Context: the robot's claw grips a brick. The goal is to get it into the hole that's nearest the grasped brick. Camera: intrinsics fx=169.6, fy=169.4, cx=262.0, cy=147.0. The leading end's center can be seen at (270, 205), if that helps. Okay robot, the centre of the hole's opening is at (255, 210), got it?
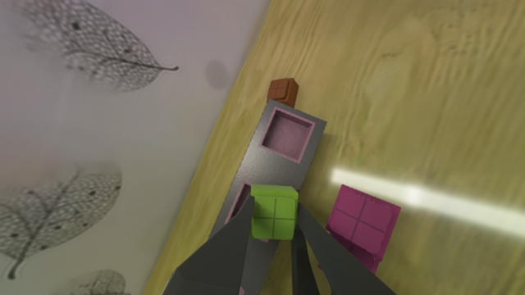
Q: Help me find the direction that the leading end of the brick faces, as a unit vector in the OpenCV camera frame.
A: [-0.05, 0.01, 1.00]
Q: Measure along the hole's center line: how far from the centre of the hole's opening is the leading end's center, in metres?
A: Hard to tell when looking along the axis: roughly 0.0050 to 0.0210 m. A side view would help.
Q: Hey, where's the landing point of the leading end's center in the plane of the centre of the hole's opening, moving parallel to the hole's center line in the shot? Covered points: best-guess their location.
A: (269, 202)
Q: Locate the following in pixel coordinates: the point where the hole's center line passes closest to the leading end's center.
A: (254, 215)
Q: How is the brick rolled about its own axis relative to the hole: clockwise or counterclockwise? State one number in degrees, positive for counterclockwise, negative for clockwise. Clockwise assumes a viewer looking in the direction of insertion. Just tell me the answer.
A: 19
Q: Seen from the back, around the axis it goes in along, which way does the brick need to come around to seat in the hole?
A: Clockwise
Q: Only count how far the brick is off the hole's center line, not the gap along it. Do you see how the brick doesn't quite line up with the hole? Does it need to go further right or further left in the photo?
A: It needs to go further left.
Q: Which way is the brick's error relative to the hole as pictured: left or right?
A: Right
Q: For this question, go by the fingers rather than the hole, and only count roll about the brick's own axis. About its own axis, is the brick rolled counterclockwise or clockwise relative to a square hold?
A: counterclockwise
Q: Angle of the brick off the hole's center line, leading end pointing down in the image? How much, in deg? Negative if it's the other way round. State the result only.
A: -6
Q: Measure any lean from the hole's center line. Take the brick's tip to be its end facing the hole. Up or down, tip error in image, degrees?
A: Up 6°
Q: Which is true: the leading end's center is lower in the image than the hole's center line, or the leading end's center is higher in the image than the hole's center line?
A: higher
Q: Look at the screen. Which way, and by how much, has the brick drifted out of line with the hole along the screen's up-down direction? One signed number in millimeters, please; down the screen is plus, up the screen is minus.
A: -7.0 mm
